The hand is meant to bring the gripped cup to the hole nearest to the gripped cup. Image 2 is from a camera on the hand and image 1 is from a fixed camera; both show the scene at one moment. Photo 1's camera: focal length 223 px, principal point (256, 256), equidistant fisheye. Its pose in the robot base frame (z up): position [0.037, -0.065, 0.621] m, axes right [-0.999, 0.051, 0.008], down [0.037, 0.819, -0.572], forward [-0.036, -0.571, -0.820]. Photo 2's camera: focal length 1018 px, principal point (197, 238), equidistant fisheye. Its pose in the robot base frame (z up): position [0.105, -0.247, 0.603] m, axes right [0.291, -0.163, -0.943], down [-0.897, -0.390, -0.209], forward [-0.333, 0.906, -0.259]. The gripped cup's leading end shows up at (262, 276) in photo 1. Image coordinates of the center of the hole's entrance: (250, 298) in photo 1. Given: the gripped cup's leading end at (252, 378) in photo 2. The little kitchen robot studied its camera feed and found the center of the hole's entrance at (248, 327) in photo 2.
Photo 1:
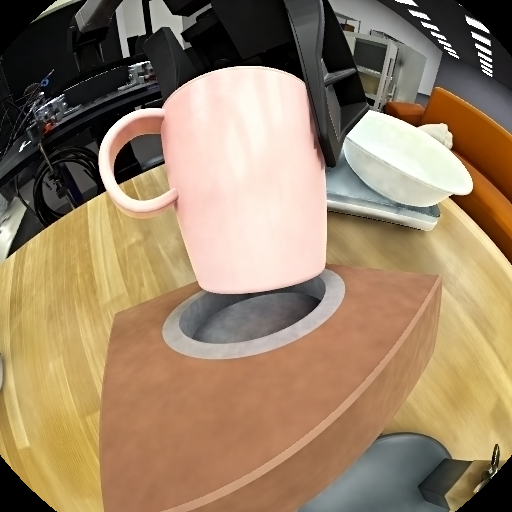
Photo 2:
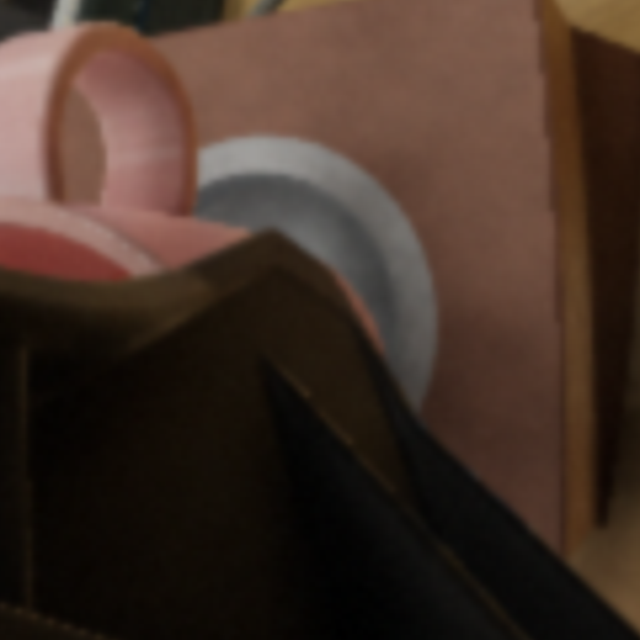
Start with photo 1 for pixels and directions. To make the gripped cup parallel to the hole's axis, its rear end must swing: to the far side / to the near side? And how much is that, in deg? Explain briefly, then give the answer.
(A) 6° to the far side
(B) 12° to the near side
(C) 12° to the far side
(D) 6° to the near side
Leading end at (262, 276)
50 mm back along its center line: (242, 149)
If it were straight, that would be at (227, 147)
The difference has a component of 4.0 px to the far side
At about 0.72 px/mm, that's 4.0 / 0.72 = 5.6 mm
Its rear end leans asin(5.6 / 50) = 6° that way, so its leading end points to the near side
Answer: D
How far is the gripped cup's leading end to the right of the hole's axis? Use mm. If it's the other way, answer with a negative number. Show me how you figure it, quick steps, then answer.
Leading end at (262, 276), hole at (250, 298)
Gap along the axis ≈ 4.7 mm
Pushed straight in, it lands at (265, 287)
Its miss has a component of 17.5 px right
Scale that way ≈ 2.69 px/mm
Offset = 17.5 / 2.69 = 6.5 mm
Answer: 6.5
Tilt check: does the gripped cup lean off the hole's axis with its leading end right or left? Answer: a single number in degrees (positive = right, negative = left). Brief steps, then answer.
Leading end at (262, 276)
50 mm back along its center line: (242, 149)
If it were straight, that would be at (227, 147)
The difference has a component of 14.9 px right
At about 2.66 px/mm, that's 14.9 / 2.66 = 5.6 mm
Its rear end leans asin(5.6 / 50) = 6° that way, so its leading end points left
Answer: -6
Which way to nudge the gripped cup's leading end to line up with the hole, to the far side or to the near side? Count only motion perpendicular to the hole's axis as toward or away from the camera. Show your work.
Photo 1: leading end at (262, 276), hole at (250, 298)
Photo 2: leading end at (252, 378), hole at (248, 327)
Let g be the gap along the axis, d the offset away from photo 1's camera, and s the offset to the right in photo 1
s ≈ 6.5 mm
In photo 1 it looks 6.7 mm out along the axis: 0.92 g + 0.38 d - 0.02 s = 6.7
In photo 2 it looks -0.8 mm out along the axis: 0.45 g - 0.82 d + 0.36 s = -0.8
Solving: g = 4.8 mm, d = 6.4 mm
Answer: Near side
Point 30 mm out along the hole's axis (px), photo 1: (226, 216)
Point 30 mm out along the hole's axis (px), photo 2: (154, 324)
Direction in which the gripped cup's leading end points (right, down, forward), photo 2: [0.45, -0.06, 0.89]
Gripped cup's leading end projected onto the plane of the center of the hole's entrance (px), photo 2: (264, 377)
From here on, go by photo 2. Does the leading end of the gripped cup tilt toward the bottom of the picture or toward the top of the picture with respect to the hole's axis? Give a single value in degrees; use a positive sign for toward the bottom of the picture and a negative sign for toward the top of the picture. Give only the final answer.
-9
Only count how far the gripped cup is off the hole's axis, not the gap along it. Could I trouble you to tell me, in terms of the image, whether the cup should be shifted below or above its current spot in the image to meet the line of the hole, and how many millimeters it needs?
Above, 8.7 mm
